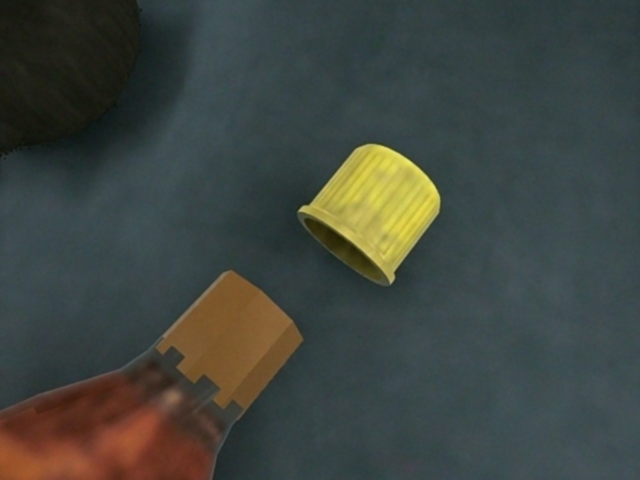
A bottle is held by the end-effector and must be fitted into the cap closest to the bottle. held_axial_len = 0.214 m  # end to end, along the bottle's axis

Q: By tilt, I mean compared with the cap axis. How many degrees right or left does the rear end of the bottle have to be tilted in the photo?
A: 2° right.
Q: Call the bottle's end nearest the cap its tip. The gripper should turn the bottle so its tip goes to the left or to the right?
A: So the tip goes to the left.
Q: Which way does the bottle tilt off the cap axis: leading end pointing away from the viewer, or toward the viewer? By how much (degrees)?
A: 12 deg away
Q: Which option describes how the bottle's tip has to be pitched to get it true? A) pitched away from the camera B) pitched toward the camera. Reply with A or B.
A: B
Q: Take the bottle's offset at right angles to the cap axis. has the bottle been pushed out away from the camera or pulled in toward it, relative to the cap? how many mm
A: pulled in toward the camera, 10.8 mm
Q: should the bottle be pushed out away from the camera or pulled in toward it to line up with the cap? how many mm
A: pushed out away from the camera, 10.8 mm
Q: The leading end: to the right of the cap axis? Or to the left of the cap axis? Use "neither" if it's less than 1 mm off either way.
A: Left
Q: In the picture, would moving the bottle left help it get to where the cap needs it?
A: No
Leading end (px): (262, 305)
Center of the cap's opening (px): (342, 249)
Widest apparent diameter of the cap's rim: 99 px
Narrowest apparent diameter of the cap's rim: 18 px
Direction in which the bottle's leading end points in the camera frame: [0.62, -0.70, 0.36]
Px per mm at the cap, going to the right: 3.5
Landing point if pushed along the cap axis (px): (325, 227)
